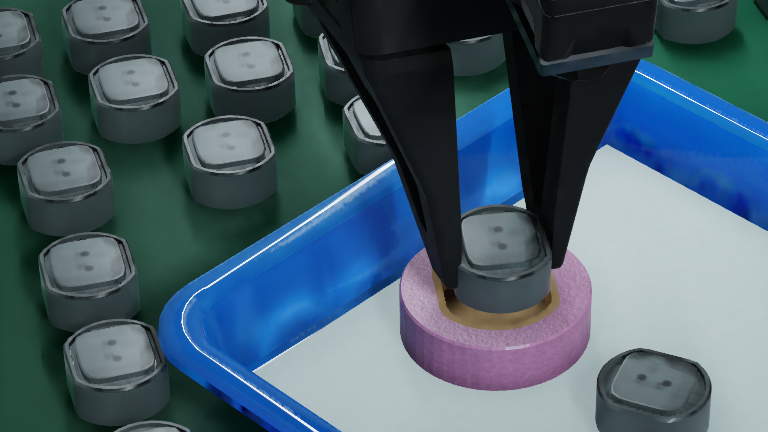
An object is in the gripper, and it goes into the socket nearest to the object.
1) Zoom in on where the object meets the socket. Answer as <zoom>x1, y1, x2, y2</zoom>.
<zoom>390, 192, 630, 432</zoom>
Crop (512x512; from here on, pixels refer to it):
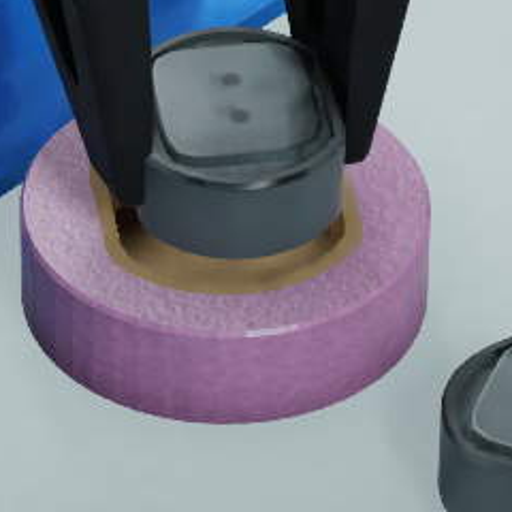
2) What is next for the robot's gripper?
Swing the object's rear end 5 degrees away from the camera, pivoting on its leading end. Move the object 2.6 mm away from the camera. Then slide it straight in.
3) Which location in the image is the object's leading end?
(232, 183)
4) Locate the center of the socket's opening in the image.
(224, 200)
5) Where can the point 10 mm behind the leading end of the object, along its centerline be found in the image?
(234, 121)
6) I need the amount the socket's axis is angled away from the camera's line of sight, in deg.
51 degrees
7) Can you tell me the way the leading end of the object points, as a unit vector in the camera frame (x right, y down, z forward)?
[0.00, 0.74, 0.67]
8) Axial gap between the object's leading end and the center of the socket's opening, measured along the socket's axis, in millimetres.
4.7 mm
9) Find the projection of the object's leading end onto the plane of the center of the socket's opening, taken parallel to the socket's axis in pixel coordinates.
(232, 214)
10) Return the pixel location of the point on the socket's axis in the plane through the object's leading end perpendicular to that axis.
(225, 169)
